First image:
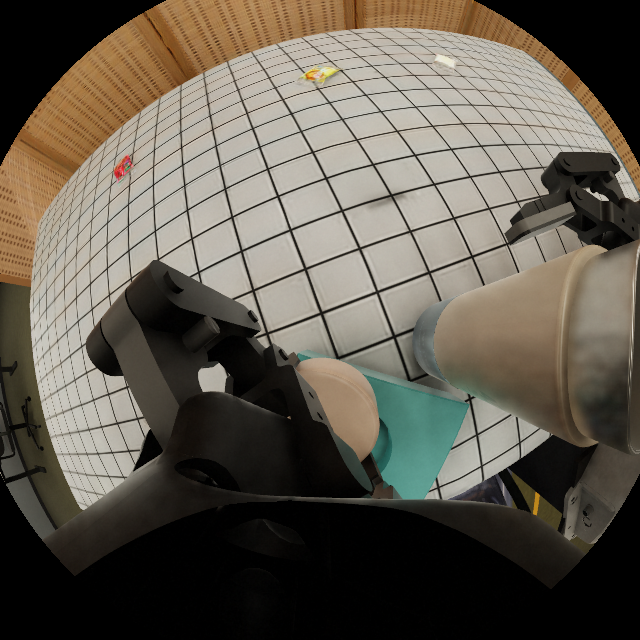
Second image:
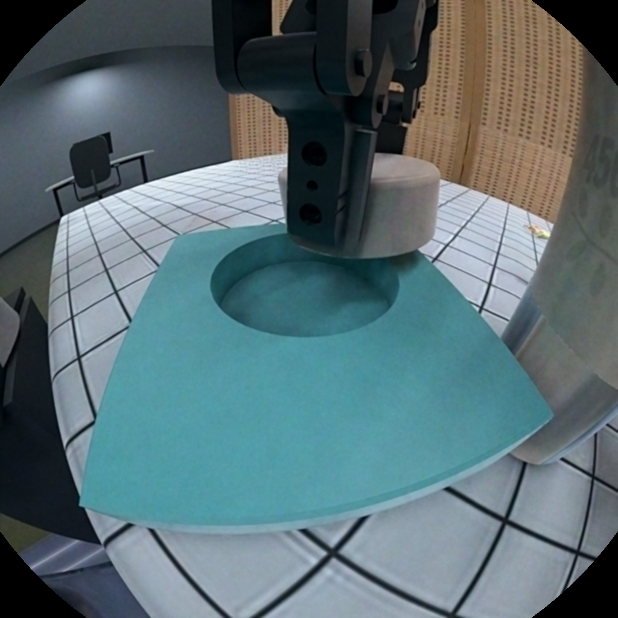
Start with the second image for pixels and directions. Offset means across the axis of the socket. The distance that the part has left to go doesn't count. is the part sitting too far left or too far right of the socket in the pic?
too far right

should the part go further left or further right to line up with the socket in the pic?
further left

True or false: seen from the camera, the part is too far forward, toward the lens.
False

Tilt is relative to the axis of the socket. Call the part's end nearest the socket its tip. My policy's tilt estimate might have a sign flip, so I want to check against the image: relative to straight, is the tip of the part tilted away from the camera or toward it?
The tip is tilted away from the camera.

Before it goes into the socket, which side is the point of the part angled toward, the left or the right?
It's angled toward the right.
